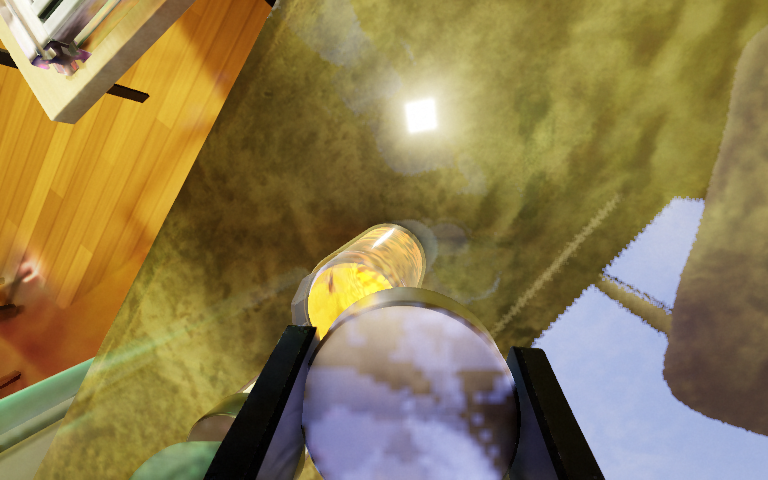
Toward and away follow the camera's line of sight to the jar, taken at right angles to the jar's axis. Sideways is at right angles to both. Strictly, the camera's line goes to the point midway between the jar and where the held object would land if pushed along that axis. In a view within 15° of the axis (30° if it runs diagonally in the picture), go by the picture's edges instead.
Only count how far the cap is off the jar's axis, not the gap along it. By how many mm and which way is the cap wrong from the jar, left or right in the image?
23.4 mm right
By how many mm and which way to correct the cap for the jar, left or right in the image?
23.4 mm left
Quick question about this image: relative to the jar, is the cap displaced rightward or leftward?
It's displaced rightward.
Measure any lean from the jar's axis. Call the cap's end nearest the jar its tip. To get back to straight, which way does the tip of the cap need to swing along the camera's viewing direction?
Toward the camera
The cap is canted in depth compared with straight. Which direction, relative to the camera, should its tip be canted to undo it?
Toward the camera
